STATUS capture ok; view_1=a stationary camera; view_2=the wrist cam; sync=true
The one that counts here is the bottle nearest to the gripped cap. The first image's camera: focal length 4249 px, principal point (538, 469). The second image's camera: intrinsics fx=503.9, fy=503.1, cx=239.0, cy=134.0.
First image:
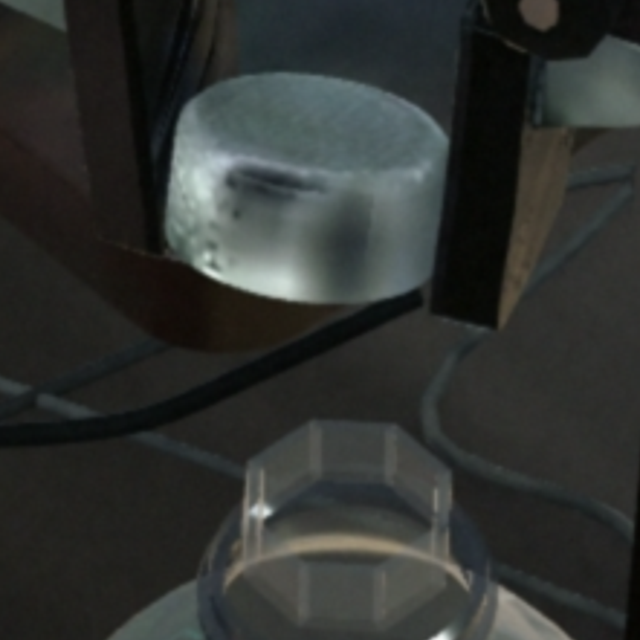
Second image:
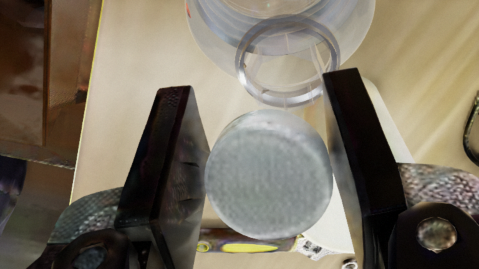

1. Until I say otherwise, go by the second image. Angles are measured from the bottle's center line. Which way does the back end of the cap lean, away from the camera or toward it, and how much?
Toward the camera, 22 degrees.

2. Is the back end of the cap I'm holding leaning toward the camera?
Yes.

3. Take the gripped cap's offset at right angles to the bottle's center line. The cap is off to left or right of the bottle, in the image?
Left

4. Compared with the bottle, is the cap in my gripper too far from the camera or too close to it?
It's too close to the camera.
